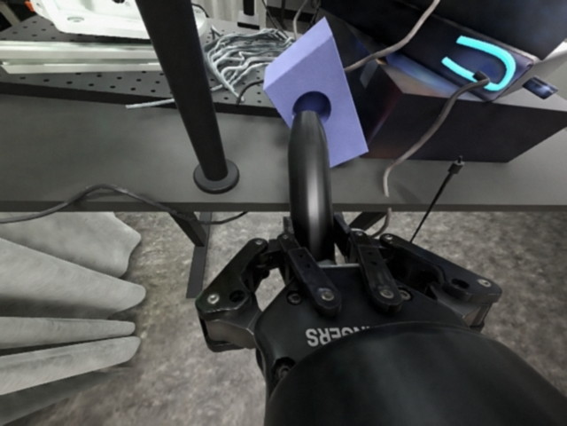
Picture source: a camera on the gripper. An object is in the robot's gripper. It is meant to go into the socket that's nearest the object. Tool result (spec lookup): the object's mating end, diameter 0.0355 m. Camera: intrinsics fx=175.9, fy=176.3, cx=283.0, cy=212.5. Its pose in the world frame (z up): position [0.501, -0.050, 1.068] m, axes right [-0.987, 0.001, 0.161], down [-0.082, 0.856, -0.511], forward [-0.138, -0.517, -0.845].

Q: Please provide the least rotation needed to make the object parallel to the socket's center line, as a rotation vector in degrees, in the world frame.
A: [27, 0, -7]

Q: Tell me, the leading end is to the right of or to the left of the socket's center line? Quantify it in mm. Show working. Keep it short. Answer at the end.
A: Leading end at x=306, y=117, socket at x=311, y=112
Gap along the axis ≈ 7.7 mm
Pushed straight in, it lands at x=305, y=113
Its miss has a component of 6.0 px to the left
Scale that way ≈ 1.05 px/mm
Offset = 6.0 / 1.05 = 5.7 mm
Answer: Left, 5.7 mm

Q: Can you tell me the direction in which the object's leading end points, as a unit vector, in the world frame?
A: [0.12, -0.88, 0.45]

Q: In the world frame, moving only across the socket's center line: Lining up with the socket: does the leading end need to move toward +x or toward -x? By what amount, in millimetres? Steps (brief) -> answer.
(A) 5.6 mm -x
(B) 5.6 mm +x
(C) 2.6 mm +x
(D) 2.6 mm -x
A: Move to the right ≈ 5.7 mm, along [-0.92, 0.00, 0.40]
Move further from the camera ≈ 0.8 mm, along [-0.40, 0.00, -0.92]
x: 5.7 × -0.92 + 0.8 × -0.4 = -5.6 mm
Answer: A

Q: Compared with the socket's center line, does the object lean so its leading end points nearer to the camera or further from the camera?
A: Nearer

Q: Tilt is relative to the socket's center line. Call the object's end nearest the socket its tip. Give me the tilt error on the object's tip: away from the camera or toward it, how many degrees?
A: Toward the camera, 28°

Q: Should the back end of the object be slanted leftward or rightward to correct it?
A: It should be slanted rightward.

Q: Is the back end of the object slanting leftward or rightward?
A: It slants leftward.
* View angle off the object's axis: 59 degrees
